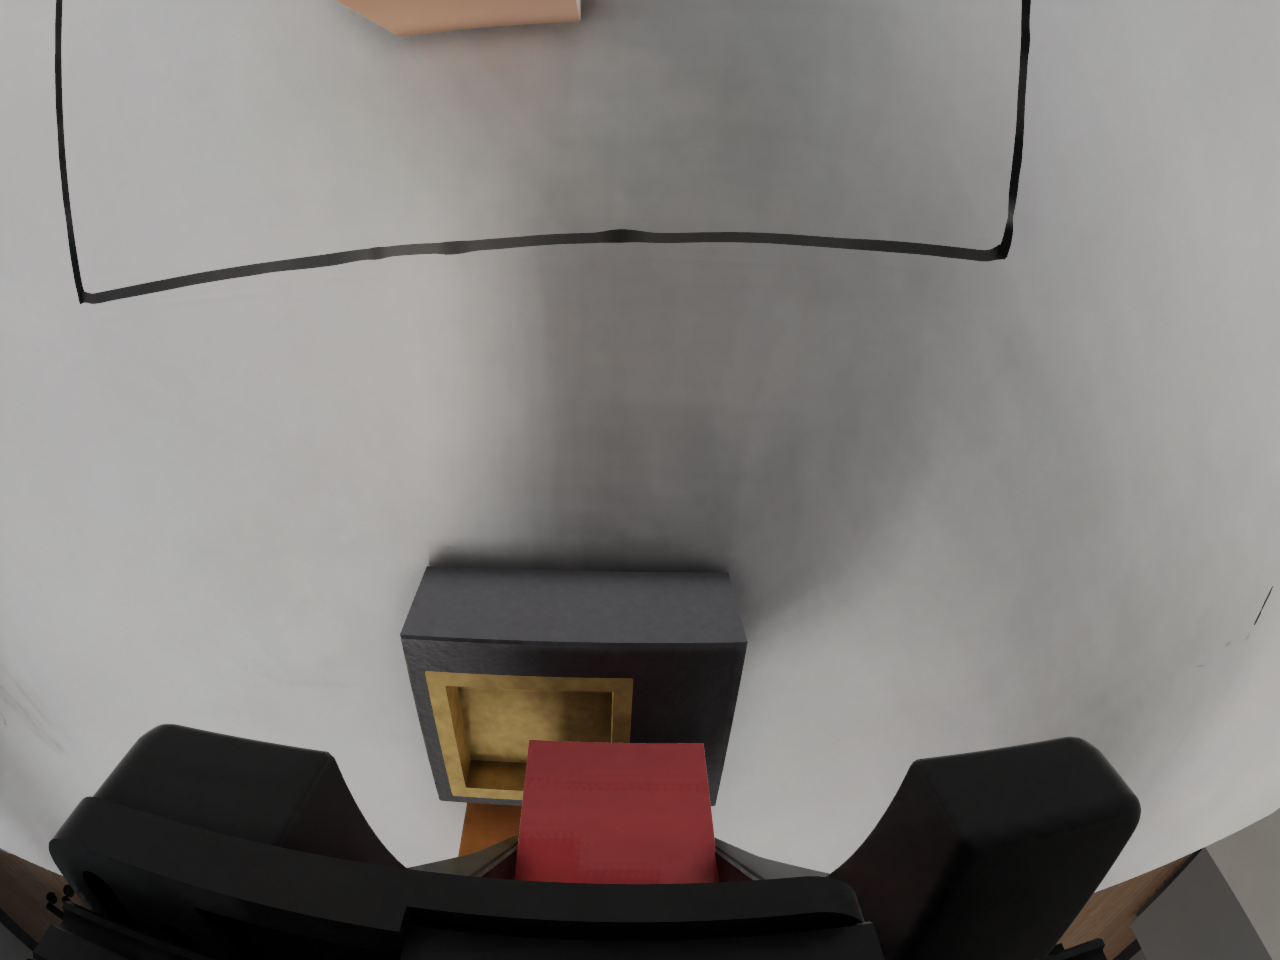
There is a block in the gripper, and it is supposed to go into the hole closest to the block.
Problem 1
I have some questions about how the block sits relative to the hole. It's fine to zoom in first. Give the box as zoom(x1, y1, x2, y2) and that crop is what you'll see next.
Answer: zoom(320, 360, 920, 960)
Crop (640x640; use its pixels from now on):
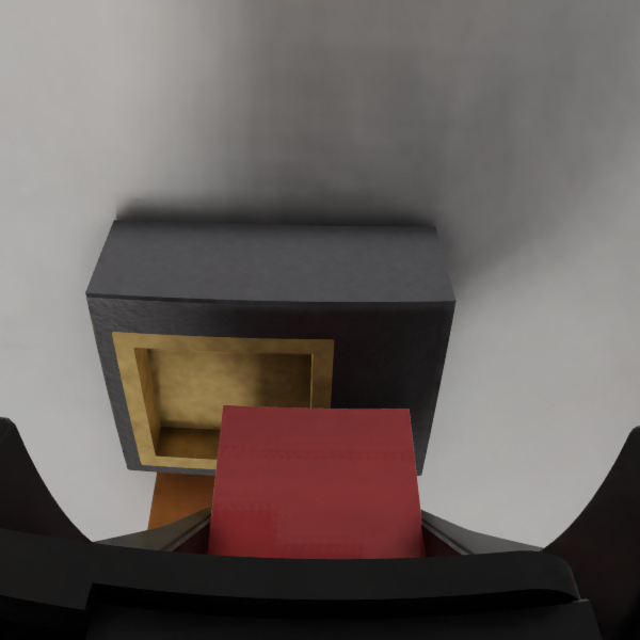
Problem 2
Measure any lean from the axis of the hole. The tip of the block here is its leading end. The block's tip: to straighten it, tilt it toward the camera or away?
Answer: Away, by 4°.
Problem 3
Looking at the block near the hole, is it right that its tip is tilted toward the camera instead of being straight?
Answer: Yes
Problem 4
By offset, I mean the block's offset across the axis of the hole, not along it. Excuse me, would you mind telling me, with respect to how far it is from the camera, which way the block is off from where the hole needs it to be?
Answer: Too near the camera
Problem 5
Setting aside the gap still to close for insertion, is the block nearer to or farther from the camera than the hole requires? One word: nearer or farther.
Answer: nearer
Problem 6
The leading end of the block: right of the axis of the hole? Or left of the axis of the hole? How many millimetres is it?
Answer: right, 21.3 mm
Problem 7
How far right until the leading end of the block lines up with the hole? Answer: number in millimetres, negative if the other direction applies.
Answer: -21.3
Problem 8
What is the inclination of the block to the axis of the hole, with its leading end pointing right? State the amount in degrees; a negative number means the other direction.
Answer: 1
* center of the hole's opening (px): (227, 410)
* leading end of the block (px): (314, 457)
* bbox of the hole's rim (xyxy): [133, 347, 313, 461]
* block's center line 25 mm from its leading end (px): (314, 551)
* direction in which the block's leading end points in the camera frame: [-0.03, -0.50, 0.86]
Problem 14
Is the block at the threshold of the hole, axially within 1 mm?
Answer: no
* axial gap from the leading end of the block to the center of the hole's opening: 15.2 mm
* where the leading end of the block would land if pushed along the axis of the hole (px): (313, 410)
